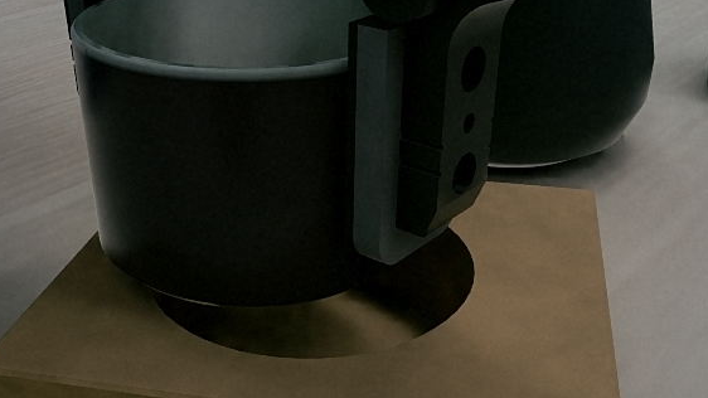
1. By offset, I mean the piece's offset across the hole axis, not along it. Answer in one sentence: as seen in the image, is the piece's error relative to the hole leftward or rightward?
Its error is leftward.

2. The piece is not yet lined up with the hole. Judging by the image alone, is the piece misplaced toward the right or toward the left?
Toward the left

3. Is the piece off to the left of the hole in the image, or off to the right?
It's off to the left.

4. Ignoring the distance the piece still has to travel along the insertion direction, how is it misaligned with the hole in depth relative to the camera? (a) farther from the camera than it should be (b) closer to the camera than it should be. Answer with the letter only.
a
